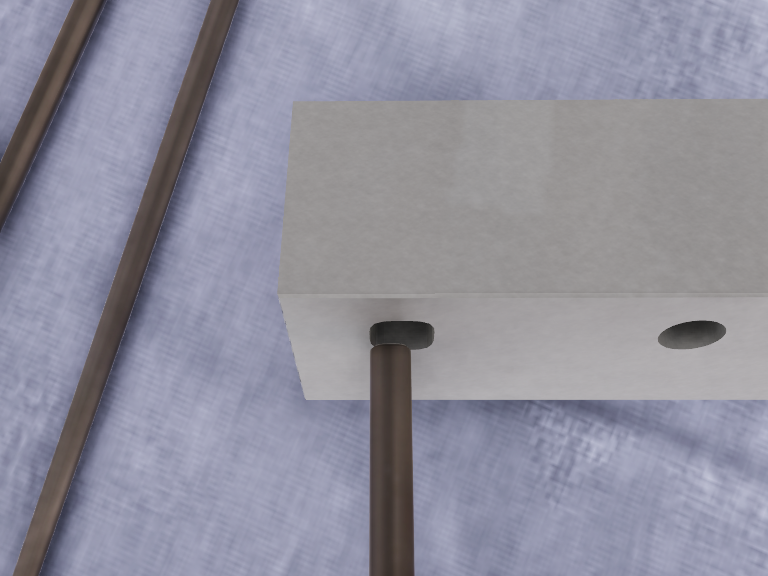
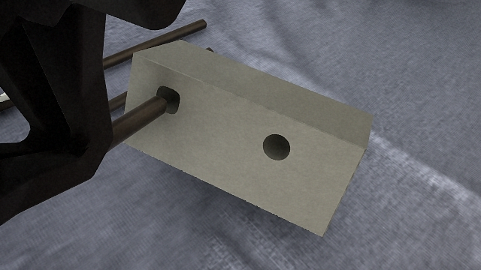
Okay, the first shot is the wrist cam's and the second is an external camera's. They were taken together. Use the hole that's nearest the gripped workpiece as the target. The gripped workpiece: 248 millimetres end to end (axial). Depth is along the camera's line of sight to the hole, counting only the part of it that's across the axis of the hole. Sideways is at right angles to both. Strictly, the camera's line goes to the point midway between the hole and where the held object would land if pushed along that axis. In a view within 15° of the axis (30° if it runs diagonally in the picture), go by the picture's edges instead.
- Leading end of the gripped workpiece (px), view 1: (390, 349)
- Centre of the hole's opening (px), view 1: (401, 335)
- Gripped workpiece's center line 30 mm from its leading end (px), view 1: (391, 553)
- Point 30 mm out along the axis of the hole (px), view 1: (403, 536)
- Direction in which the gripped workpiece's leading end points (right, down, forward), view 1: [0.00, -0.90, 0.43]
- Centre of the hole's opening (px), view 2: (167, 100)
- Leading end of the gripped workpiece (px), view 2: (160, 103)
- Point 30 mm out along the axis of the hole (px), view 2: (116, 126)
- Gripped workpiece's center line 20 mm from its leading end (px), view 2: (127, 125)
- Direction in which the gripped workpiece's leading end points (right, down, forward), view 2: [0.37, -0.41, 0.83]
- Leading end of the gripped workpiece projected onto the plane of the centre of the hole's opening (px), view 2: (162, 102)
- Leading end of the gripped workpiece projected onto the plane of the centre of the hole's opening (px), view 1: (390, 341)
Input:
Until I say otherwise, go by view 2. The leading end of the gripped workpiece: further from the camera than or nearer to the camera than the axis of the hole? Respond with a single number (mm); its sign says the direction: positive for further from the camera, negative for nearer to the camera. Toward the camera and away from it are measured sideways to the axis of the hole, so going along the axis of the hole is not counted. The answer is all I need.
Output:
+2.6
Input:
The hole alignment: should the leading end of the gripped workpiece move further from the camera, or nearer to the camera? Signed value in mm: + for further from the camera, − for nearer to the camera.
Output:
-2.6
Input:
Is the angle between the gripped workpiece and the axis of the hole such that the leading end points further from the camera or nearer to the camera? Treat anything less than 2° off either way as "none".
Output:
Nearer
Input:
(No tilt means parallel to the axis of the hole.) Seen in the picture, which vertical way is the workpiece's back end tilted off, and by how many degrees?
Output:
Down, 3°
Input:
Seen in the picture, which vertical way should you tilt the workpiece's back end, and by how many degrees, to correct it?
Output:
Up, 3°
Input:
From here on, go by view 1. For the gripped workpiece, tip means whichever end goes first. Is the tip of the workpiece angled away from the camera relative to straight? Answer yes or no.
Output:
no
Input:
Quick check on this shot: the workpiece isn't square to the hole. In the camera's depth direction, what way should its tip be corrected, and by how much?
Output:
Away from the camera, 4°
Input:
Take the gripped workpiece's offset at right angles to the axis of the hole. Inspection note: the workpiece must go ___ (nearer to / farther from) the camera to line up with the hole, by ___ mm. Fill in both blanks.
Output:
Nearer to, 1.9 mm
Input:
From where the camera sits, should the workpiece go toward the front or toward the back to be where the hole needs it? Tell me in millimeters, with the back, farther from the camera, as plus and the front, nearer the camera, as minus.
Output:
-1.9 mm
